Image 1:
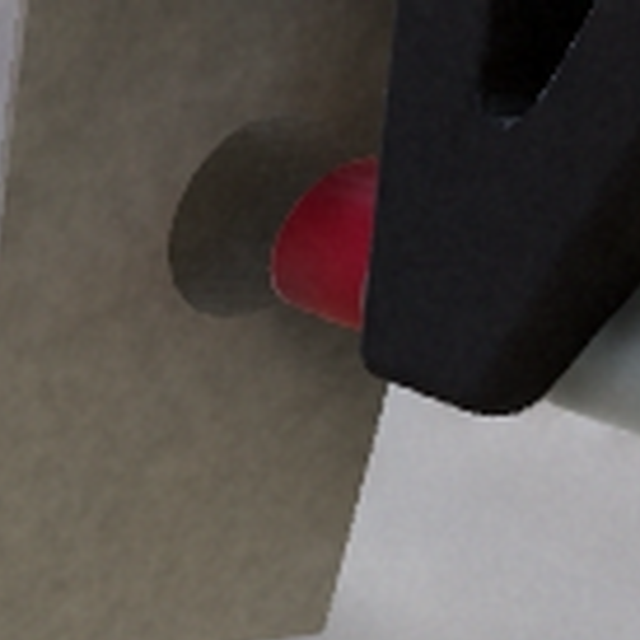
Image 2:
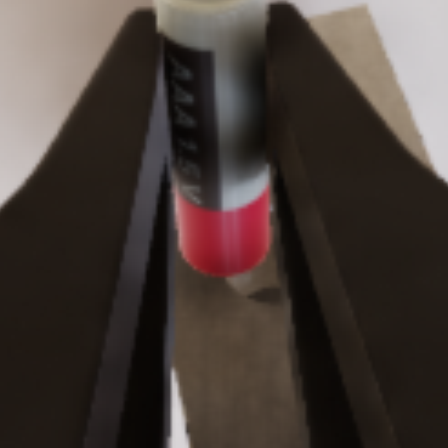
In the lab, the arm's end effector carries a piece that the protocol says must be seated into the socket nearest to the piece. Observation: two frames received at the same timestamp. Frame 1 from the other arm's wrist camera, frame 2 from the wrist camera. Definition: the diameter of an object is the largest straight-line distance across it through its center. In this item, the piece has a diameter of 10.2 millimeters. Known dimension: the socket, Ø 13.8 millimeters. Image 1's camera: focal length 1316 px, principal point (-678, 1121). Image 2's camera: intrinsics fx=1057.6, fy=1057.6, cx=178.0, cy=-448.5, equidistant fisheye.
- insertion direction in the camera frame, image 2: [0.07, 0.89, 0.44]
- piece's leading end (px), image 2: (225, 248)
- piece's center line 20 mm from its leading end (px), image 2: (219, 143)
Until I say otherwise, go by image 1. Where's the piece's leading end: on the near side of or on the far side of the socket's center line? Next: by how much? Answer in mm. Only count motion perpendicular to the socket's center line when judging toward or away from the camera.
6.0 mm to the far side
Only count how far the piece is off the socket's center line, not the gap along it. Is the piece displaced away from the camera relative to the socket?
Yes
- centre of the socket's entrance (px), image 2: (278, 252)
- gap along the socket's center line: 0.4 mm
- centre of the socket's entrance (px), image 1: (258, 218)
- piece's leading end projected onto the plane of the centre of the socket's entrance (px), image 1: (327, 232)
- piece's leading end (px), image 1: (330, 232)
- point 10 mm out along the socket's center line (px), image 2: (278, 215)
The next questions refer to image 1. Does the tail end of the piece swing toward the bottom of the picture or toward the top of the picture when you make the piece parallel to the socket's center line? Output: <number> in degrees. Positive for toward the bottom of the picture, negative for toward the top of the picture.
-9
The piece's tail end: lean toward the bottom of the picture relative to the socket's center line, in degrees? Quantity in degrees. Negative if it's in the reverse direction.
9
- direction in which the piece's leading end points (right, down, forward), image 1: [0.01, -0.67, 0.75]
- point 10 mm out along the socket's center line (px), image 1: (338, 213)
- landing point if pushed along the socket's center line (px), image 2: (225, 250)
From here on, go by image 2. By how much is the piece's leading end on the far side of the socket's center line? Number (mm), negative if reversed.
0.8
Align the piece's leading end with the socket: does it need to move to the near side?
yes
